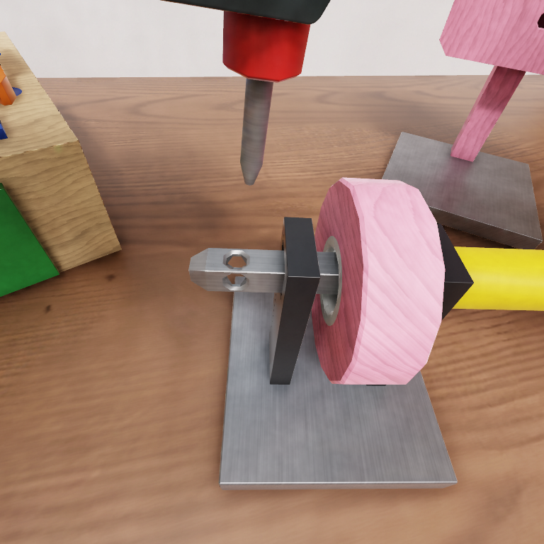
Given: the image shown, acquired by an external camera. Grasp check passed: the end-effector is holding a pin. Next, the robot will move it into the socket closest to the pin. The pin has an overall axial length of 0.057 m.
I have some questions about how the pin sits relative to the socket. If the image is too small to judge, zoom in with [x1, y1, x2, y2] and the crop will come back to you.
[70, 20, 390, 340]
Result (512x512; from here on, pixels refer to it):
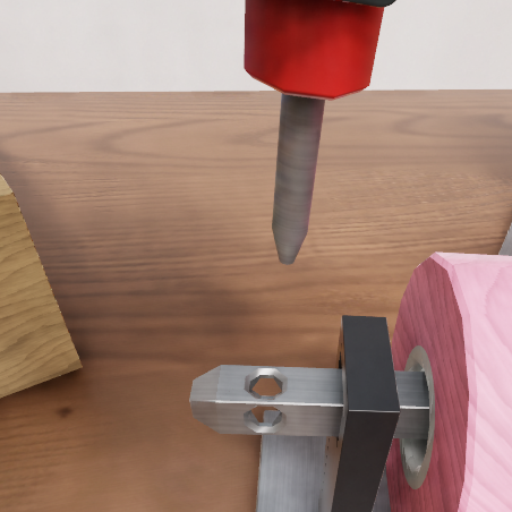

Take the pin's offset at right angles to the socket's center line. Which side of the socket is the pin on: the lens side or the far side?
the lens side

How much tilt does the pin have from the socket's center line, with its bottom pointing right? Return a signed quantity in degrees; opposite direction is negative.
-4.0

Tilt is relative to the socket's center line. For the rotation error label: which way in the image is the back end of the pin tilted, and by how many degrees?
Right, 4.0°

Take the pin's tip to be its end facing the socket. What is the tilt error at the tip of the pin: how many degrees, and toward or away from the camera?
1.8° away from the camera

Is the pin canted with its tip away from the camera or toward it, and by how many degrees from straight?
Tip away from the camera, 1.8°

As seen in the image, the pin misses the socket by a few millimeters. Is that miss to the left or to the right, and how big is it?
To the right, 3.7 mm

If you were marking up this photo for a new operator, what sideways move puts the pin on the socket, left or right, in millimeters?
Left, 3.7 mm
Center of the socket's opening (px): (266, 383)
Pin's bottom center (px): (286, 261)
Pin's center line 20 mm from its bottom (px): (299, 135)

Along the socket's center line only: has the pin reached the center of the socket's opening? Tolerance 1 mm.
No
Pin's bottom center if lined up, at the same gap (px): (263, 252)
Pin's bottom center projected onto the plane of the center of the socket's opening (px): (283, 391)
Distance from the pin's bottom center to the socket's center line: 4.4 mm
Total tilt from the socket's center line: 4.4 degrees
